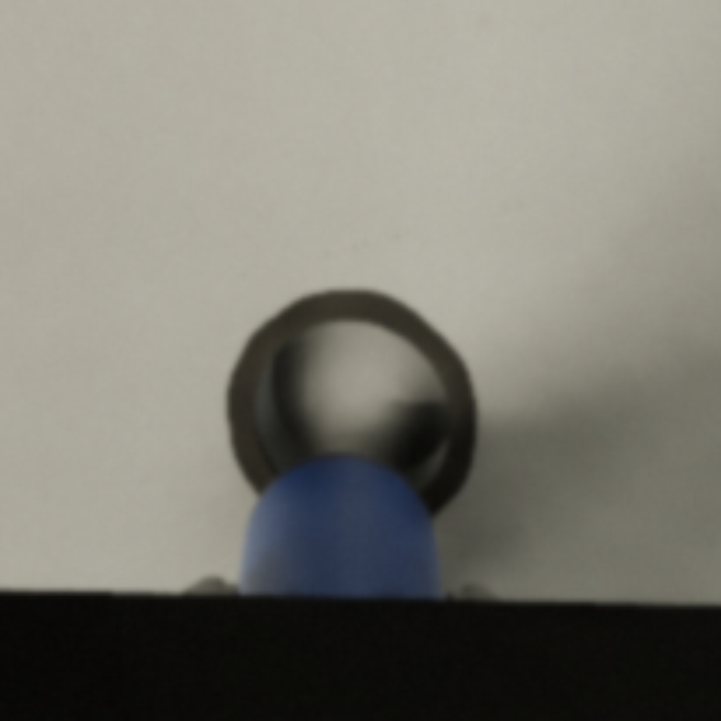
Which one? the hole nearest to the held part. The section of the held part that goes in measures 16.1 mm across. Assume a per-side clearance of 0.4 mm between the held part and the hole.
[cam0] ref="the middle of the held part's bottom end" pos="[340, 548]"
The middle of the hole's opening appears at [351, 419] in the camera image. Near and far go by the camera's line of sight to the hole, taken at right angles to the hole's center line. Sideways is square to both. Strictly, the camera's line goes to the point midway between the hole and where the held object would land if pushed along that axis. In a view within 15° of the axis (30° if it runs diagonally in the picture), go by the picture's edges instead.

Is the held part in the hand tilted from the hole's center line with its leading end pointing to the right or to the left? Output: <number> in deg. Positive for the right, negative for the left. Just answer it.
-6

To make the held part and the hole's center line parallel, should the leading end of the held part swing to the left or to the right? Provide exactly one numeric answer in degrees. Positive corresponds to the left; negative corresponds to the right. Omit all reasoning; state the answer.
-6

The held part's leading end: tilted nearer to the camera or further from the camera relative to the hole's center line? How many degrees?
10° further

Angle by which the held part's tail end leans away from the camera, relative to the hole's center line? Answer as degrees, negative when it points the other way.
-10

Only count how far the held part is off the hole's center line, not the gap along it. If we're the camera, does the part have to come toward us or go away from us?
toward us

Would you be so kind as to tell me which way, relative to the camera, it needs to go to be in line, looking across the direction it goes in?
Toward the camera
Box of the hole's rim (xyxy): [254, 321, 450, 516]
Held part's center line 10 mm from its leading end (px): [339, 590]
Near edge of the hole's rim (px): [386, 328]
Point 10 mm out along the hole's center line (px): [332, 466]
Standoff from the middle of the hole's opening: 5.2 mm
